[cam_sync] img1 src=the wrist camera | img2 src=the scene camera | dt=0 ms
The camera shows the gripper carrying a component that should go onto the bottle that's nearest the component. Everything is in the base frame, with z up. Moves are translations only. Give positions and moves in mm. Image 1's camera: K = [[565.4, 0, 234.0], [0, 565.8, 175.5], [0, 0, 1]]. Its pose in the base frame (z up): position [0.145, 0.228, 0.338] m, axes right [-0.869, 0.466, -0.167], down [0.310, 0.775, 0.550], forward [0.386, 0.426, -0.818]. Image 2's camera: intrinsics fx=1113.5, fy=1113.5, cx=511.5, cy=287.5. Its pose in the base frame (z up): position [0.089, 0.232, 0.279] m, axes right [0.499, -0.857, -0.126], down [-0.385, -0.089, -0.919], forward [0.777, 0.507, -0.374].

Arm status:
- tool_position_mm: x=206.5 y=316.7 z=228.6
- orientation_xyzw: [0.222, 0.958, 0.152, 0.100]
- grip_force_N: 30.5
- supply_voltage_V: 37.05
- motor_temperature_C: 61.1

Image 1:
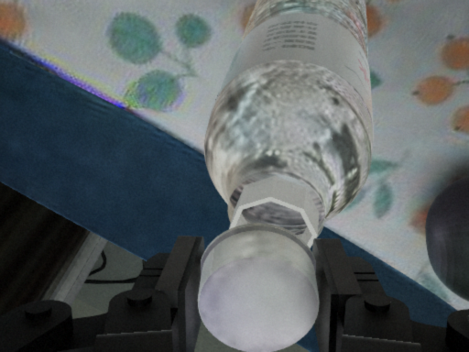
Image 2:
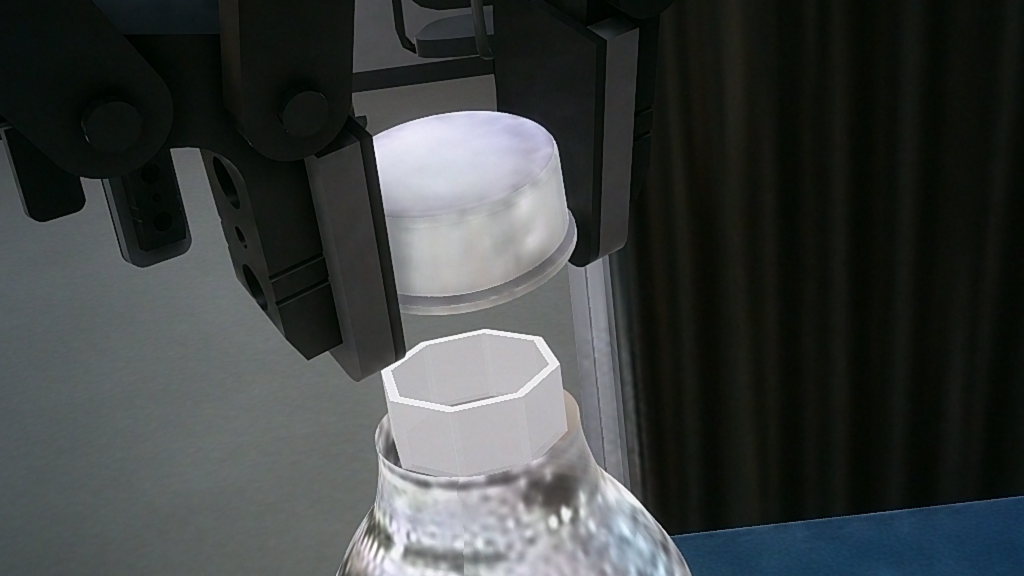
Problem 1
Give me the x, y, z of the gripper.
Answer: x=206.5 y=316.7 z=228.6
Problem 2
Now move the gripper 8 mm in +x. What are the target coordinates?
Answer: x=214.5 y=316.7 z=228.6
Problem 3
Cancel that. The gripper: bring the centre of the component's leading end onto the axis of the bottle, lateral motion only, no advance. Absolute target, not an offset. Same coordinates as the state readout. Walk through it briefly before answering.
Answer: Now at x=206.5 y=316.7 z=228.6
Move by x=-1.6 y=0.9 z=0.0
x: 206.5 - 1.6 = 204.9
y: 316.7 + 0.9 = 317.6
z: 228.6 + 0.0 = 228.6
Answer: x=204.9 y=317.6 z=228.6
